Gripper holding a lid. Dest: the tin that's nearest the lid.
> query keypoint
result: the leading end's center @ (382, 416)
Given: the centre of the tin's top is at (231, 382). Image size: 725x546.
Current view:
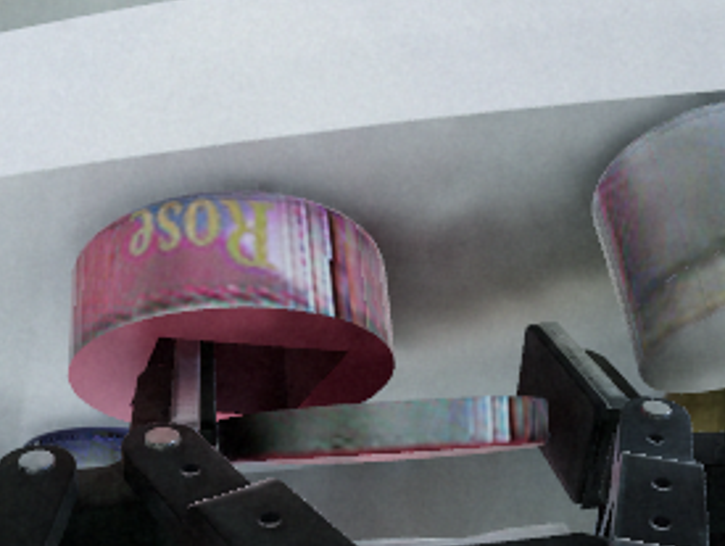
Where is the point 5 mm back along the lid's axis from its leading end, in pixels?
(383, 441)

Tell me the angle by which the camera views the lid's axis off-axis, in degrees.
86°

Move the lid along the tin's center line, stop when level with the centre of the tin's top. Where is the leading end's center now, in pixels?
(377, 374)

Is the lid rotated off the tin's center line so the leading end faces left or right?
Right

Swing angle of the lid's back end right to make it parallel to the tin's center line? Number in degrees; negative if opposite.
2

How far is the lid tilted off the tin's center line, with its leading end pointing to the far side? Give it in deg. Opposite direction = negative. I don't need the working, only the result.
-15

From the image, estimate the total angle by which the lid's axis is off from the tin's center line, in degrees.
15°
